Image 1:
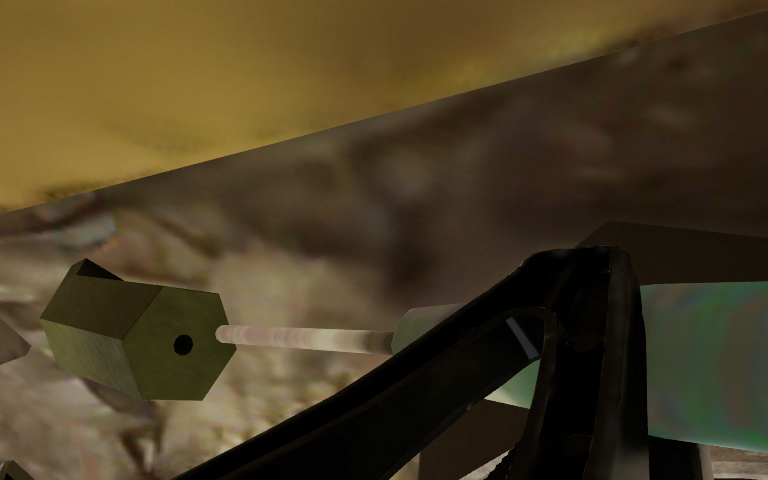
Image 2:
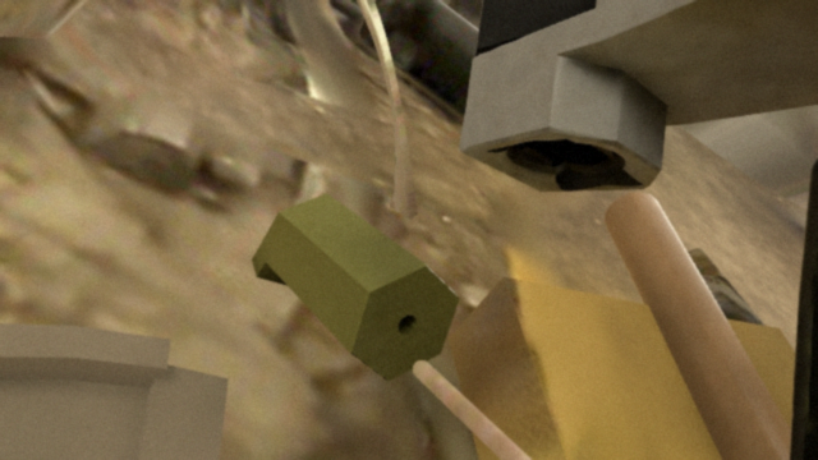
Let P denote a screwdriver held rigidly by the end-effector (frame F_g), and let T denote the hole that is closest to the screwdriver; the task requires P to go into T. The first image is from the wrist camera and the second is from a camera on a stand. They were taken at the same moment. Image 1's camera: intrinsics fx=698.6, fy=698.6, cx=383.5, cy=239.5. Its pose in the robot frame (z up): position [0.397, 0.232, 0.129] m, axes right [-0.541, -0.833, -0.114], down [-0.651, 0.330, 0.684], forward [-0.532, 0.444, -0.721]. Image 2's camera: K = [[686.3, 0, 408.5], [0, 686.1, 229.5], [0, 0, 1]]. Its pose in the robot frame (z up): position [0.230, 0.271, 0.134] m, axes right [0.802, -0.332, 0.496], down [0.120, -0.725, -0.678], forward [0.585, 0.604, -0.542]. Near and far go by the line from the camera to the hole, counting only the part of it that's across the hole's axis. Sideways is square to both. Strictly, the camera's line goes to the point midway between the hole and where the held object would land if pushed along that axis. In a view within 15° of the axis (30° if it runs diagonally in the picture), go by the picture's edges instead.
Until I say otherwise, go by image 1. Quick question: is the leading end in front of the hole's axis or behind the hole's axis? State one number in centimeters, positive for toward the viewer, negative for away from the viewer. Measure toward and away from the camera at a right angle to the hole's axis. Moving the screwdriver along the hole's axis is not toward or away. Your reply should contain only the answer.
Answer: -0.3
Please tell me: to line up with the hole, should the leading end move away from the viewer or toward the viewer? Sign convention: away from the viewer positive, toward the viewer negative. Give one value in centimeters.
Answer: -0.3
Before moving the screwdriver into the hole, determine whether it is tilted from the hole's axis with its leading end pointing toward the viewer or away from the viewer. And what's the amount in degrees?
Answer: 2° away
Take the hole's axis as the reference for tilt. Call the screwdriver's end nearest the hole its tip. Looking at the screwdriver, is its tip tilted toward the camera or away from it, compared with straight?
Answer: away
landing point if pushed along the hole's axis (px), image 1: (200, 329)
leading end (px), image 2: (416, 364)
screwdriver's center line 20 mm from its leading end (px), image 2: (475, 420)
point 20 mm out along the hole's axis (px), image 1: (230, 356)
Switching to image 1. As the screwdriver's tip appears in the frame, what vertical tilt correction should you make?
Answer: Tip tilted up
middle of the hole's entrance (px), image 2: (407, 324)
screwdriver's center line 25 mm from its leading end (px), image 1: (284, 337)
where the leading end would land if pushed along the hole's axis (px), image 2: (396, 345)
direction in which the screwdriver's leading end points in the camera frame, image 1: [-0.68, 0.07, 0.73]
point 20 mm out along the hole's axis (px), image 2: (458, 370)
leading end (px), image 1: (220, 333)
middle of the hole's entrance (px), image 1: (183, 345)
